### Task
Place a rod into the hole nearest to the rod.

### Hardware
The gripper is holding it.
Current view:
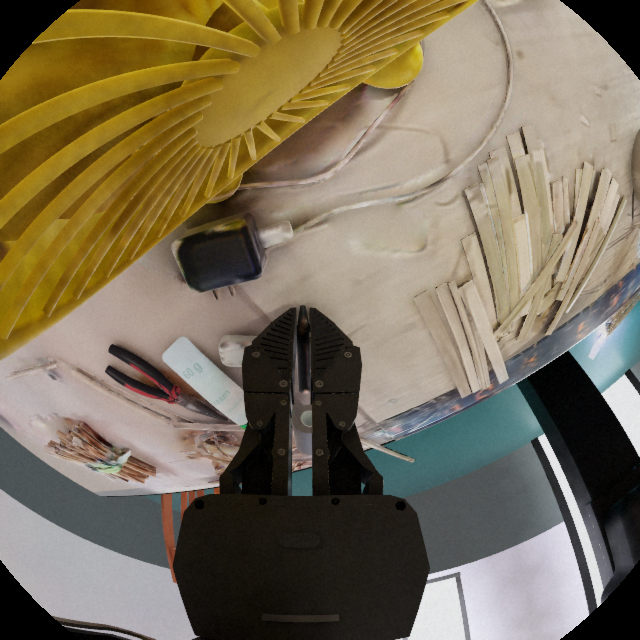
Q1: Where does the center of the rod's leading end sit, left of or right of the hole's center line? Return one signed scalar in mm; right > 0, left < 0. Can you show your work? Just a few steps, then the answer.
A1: Leading end at (304, 390), hole at (309, 418)
Gap along the axis ≈ 30.3 mm
Pushed straight in, it lands at (305, 411)
Its miss has a component of 3.5 px left
Scale that way ≈ 1.1 px/mm
Offset = 3.5 / 1.1 = 3.2 mm
=> -3.2
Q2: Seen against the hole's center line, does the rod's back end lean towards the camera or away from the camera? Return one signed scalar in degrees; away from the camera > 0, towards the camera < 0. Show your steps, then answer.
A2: If it were straight, the rod would be seen about 39° from end-on
It's seen about 50° from end-on
Its back end leans 50 - 39 = 11° away from the camera, so its leading end points towards the camera
=> 11
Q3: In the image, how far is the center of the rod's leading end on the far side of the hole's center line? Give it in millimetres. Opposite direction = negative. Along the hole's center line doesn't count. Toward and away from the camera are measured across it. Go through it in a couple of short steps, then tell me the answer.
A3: Leading end at (304, 390), hole at (309, 418)
Gap along the axis ≈ 30.3 mm
Pushed straight in, it lands at (305, 411)
Its miss has a component of 7.6 px away from the camera
Scale that way ≈ 0.89 px/mm
Offset = 7.6 / 0.89 = 8.5 mm
=> 8.5
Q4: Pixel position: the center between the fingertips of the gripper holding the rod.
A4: (303, 323)
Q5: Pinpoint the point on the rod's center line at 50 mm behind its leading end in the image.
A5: (303, 338)
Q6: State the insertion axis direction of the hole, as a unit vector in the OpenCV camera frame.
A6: [0.00, 0.81, 0.59]
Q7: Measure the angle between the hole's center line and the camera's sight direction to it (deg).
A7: 33°
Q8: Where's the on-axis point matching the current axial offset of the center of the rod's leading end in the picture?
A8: (308, 398)
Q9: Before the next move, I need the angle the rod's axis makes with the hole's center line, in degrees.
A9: 11°
